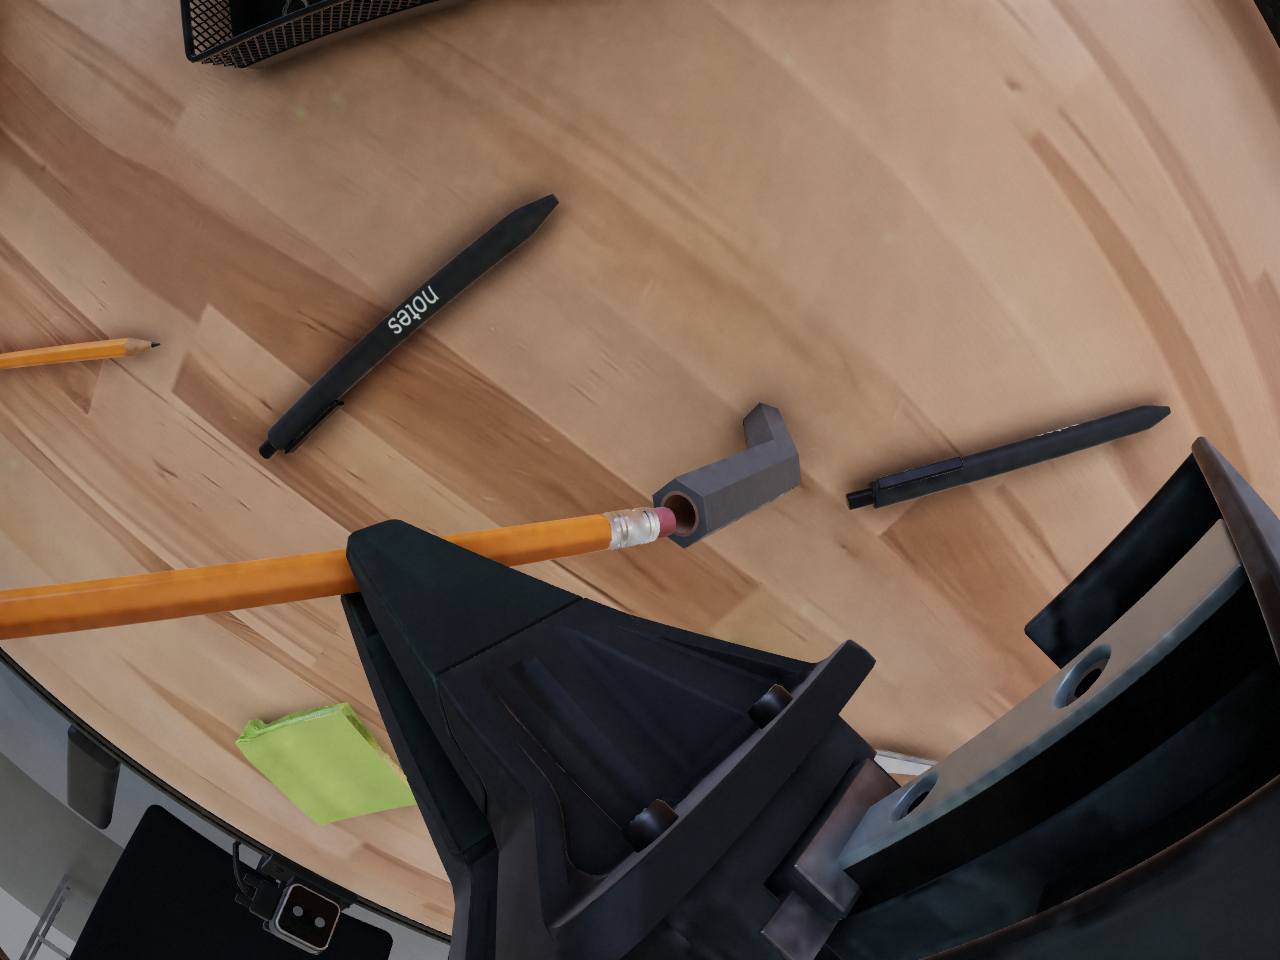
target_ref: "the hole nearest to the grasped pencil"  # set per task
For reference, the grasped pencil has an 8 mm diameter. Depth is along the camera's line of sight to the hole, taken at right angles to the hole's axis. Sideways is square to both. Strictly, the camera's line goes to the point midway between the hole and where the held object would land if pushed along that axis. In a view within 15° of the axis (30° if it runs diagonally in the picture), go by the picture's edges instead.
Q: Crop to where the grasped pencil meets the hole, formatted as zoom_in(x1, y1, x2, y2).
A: zoom_in(540, 450, 750, 660)
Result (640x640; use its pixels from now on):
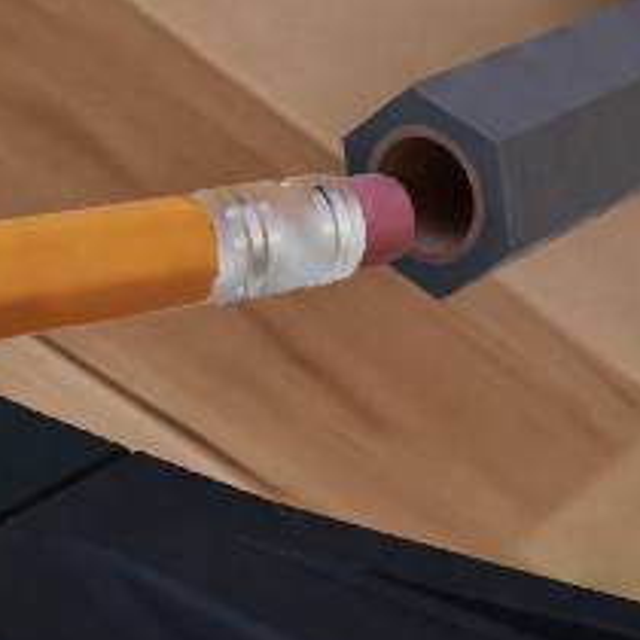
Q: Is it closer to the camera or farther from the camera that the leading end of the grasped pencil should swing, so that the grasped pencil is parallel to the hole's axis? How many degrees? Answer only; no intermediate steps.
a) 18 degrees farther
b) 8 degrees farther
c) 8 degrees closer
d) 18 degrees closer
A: b
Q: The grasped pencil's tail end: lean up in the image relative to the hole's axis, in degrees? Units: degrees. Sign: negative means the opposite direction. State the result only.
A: 12
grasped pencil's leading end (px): [389, 217]
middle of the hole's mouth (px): [424, 194]
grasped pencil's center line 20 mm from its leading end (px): [165, 253]
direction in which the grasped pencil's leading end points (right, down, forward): [0.78, -0.09, 0.62]
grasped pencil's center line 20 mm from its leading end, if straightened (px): [208, 300]
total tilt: 14 degrees
